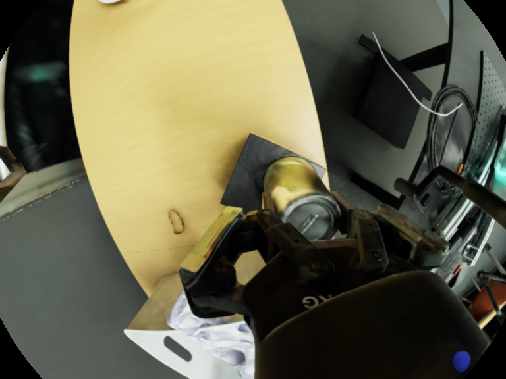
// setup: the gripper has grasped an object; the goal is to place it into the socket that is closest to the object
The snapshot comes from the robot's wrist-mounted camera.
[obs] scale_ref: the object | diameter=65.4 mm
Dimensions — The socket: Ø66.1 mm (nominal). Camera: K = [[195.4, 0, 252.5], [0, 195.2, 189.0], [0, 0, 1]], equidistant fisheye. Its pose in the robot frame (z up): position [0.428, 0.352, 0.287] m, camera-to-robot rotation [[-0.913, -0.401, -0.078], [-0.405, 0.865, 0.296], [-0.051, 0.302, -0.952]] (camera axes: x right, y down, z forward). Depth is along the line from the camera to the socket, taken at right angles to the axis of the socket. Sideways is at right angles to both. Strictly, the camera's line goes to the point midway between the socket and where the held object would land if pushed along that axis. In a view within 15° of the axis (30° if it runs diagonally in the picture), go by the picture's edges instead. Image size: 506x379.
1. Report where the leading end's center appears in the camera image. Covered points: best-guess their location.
[290, 182]

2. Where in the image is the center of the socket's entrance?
[278, 186]

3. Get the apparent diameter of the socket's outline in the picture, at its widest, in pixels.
52

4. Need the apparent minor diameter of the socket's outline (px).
49

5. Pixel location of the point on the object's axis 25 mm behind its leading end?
[294, 190]

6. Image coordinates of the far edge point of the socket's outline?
[287, 208]

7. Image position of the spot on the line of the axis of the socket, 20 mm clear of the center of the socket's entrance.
[280, 190]

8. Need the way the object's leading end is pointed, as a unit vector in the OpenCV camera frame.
[0.02, -0.35, 0.94]

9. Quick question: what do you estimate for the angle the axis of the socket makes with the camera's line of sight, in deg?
17

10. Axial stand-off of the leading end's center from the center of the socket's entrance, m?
Can't tell exactly at this size: about 0.0080 to 0.0340 m. A closer look would help.

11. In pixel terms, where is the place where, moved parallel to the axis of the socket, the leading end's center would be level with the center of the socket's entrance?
[288, 178]

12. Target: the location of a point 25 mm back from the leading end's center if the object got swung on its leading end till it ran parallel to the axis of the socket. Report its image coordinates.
[293, 189]

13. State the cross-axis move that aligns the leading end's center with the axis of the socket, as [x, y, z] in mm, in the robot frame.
[5.8, 14.2, 0.0]

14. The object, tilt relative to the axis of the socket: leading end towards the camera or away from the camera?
Towards

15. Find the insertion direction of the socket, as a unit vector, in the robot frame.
[0.00, 0.00, -1.00]

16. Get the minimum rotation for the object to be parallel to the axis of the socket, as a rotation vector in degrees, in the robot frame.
[2, 3, 0]

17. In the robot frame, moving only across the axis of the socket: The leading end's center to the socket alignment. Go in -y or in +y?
+y

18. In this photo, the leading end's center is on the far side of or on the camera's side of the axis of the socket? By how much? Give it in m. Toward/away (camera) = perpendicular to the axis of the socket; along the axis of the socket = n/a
0.0057 m to the camera's side

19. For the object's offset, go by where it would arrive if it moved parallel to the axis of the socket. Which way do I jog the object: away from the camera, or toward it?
away
